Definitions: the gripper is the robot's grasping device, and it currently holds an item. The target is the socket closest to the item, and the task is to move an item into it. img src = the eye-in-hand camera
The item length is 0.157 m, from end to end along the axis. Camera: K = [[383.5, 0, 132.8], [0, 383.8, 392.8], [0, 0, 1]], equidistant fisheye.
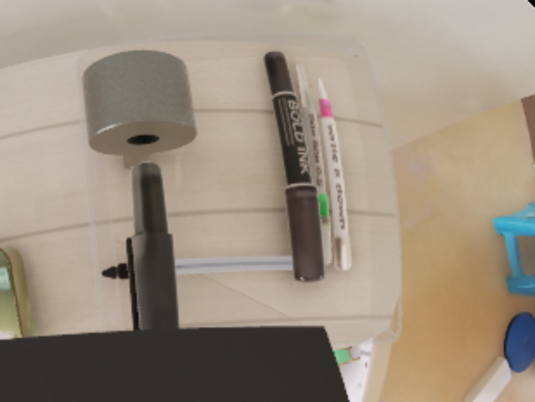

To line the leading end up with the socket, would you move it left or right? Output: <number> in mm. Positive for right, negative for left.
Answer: 0

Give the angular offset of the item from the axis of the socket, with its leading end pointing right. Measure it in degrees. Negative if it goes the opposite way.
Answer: 1

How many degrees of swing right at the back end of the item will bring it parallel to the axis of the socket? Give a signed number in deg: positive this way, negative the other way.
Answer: 1

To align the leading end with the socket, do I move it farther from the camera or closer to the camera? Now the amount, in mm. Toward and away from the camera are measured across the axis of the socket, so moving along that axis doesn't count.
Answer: Can't tell exactly from this view: probably between 0 mm and 10 mm farther. A closer look or another angle would help.
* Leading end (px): (145, 165)
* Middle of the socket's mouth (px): (142, 139)
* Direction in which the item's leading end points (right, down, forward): [-0.08, -0.97, -0.21]
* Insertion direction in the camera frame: [-0.10, -0.94, -0.31]
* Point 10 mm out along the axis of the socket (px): (145, 160)
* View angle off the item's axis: 68°
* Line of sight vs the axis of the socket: 71°
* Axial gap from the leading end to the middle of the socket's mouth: 14 mm
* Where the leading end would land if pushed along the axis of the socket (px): (141, 134)
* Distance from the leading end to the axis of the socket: 7 mm
